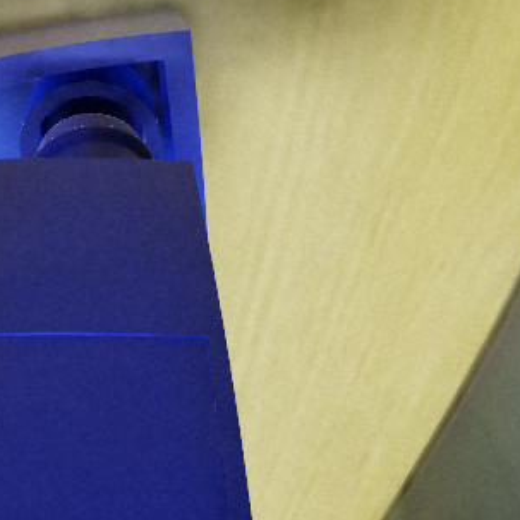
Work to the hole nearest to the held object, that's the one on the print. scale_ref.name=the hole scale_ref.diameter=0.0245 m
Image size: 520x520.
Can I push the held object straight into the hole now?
No. Swing the held object's back end 7.7° toward the viewer, pivoting on its leading end. Shift the held object 7.0 mm away from the viewer. Then guide it straight in.

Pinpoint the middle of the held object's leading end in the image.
(90, 158)

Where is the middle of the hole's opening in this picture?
(90, 146)

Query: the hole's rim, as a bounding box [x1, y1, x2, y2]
[35, 96, 145, 193]

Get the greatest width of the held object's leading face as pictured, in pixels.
109

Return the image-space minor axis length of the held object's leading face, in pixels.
89

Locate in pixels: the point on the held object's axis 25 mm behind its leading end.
(89, 235)

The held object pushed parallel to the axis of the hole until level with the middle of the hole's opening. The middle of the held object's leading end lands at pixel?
(91, 117)

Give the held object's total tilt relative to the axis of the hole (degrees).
7.7
